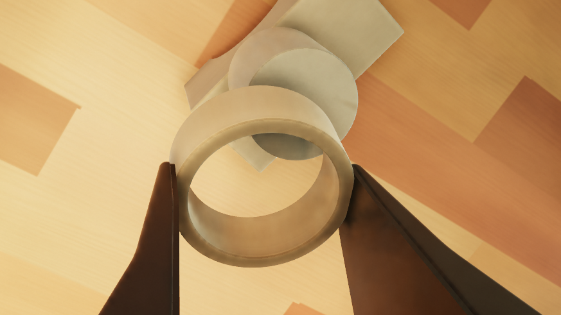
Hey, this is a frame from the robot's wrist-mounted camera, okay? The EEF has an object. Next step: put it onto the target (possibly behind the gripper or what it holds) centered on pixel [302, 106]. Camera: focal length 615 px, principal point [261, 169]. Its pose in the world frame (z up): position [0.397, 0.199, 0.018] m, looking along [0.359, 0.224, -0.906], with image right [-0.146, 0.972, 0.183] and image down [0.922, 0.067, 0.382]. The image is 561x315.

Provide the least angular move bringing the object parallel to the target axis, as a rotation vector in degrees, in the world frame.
[0, -11, 0]
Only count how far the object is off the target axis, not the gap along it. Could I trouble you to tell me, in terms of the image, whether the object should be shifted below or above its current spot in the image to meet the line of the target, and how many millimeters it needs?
Above, 10.8 mm
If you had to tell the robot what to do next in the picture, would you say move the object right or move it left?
I'd say move it right.
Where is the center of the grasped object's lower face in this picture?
[254, 161]
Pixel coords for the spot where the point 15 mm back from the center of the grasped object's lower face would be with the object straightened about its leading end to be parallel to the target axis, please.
[266, 187]
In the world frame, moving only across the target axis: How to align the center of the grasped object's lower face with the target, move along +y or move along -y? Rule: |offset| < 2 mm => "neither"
+y
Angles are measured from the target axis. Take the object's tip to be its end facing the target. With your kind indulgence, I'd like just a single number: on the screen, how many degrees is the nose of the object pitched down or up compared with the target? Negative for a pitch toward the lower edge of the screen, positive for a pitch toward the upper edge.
+11.1°
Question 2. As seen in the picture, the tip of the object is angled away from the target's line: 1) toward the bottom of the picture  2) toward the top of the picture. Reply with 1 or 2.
2
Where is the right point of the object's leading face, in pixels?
[337, 157]
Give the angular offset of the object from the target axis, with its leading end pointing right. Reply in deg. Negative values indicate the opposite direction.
1.6
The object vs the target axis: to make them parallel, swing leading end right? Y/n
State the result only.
No
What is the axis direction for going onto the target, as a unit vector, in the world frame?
[0.00, 0.00, -1.00]
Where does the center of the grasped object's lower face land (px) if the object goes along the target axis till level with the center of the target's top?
[249, 151]
